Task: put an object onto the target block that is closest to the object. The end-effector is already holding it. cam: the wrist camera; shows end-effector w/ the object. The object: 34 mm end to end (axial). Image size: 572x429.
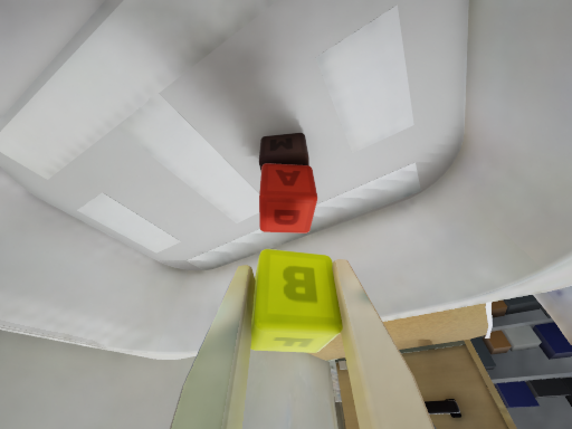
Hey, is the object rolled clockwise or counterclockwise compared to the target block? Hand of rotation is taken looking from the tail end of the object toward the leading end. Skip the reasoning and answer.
Clockwise
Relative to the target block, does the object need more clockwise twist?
No.
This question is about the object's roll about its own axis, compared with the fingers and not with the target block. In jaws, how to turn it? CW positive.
-16°
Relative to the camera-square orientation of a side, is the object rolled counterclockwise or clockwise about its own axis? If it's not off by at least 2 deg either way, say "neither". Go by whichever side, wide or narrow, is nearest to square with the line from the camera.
Clockwise
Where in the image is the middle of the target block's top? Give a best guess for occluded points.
x=287, y=217
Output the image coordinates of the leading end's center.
x=290, y=268
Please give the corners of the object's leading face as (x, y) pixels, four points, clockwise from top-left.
x=262, y=245, x=331, y=253, x=312, y=285, x=255, y=280
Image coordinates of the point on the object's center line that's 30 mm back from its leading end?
x=291, y=331
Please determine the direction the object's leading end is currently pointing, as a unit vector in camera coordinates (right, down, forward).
[-0.01, -0.72, 0.70]
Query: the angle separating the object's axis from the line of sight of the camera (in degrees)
59 deg
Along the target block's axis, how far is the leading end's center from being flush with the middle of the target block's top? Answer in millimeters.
34.5 mm
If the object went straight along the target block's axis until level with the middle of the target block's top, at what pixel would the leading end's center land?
x=287, y=218
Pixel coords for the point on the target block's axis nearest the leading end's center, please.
x=289, y=267
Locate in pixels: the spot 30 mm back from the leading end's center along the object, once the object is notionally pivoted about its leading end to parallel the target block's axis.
x=293, y=331
